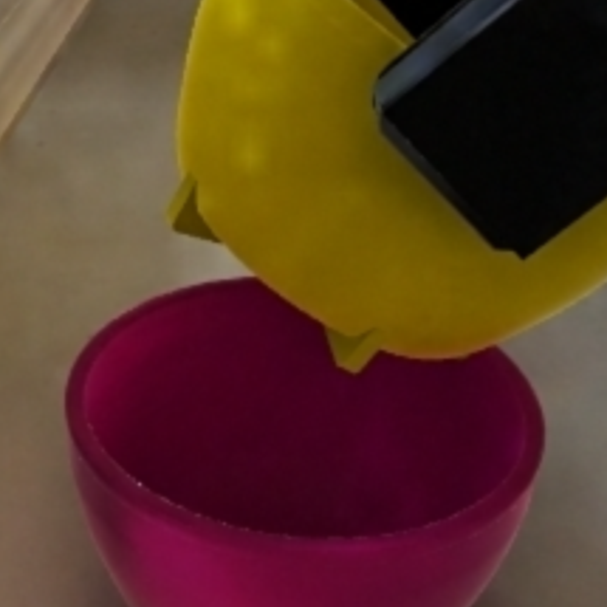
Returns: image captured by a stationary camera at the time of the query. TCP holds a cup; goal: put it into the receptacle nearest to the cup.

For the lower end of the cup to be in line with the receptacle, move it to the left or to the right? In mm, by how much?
right, 1 mm

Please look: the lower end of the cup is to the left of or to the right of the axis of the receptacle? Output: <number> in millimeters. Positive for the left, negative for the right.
1

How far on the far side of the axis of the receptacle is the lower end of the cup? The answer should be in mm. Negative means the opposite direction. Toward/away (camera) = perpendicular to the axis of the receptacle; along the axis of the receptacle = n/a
6

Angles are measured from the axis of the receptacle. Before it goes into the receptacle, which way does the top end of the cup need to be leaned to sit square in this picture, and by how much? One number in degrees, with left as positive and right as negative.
28°

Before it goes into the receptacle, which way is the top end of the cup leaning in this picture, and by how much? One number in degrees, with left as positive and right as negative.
-28°

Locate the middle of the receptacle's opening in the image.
(303, 392)

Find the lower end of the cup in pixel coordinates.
(310, 263)

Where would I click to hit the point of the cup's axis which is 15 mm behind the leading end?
(380, 166)

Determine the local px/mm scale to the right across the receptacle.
8.1

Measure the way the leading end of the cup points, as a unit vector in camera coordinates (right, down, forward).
[-0.50, 0.74, 0.45]

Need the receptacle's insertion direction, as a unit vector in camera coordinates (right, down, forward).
[-0.03, 0.85, 0.52]

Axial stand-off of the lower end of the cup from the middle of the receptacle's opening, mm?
15 mm

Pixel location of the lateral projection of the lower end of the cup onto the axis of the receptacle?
(312, 288)

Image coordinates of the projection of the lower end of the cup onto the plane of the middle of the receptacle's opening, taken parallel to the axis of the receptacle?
(300, 364)
